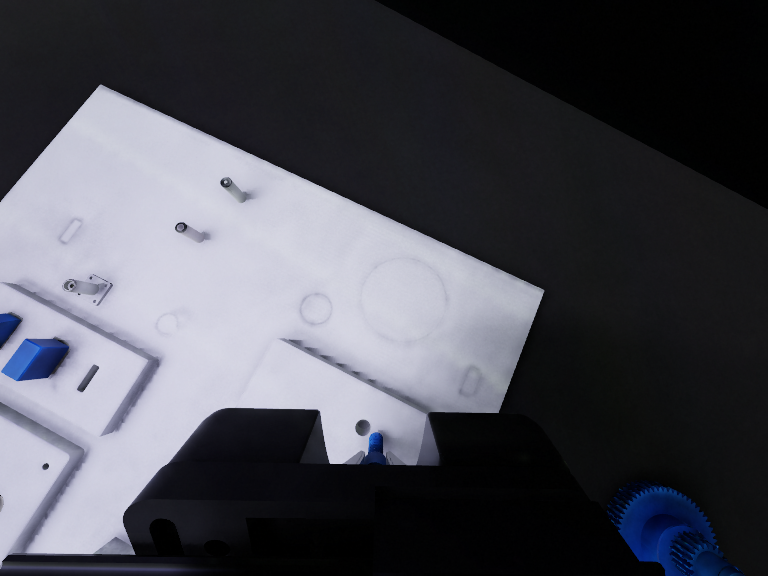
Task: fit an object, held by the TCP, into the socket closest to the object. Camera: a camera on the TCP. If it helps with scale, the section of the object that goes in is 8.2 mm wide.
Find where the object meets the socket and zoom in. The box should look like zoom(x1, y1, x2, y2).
zoom(330, 400, 430, 500)
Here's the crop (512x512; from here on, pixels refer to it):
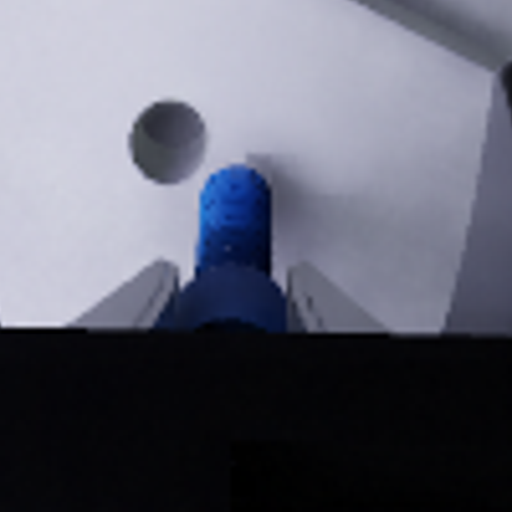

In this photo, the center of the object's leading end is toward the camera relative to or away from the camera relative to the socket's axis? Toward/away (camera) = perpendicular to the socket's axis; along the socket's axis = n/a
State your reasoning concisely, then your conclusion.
Leading end at (235, 195), socket at (169, 142)
Gap along the axis ≈ 3.9 mm
Pushed straight in, it lands at (235, 184)
Its miss has a component of 36.8 px away from the camera
Scale that way ≈ 9.23 px/mm
Offset = 36.8 / 9.23 = 4.0 mm
So: away

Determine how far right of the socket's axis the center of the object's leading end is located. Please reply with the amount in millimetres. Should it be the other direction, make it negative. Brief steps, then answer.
Leading end at (235, 195), socket at (169, 142)
Gap along the axis ≈ 3.9 mm
Pushed straight in, it lands at (235, 184)
Its miss has a component of 69.8 px right
Scale that way ≈ 8.52 px/mm
Offset = 69.8 / 8.52 = 8.2 mm
So: 8.2

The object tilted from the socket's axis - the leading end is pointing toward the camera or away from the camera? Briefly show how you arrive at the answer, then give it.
If it were straight, the object would be seen about 18° from end-on
It's seen about 33° from end-on
Its tail end leans 33 - 18 = 15° away from the camera, so its leading end points toward the camera
So: toward

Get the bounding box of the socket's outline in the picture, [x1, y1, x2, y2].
[130, 101, 207, 183]

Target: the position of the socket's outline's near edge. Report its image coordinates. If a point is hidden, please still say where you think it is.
(172, 100)

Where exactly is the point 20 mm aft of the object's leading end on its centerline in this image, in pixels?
(230, 320)

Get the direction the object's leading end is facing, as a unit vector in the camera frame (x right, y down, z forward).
[0.00, -0.07, 1.00]

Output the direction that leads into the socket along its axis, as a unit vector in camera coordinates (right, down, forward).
[-0.03, 0.19, 0.98]

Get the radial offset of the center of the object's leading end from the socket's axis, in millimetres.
9.1 mm

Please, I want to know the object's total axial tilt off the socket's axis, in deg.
16 degrees
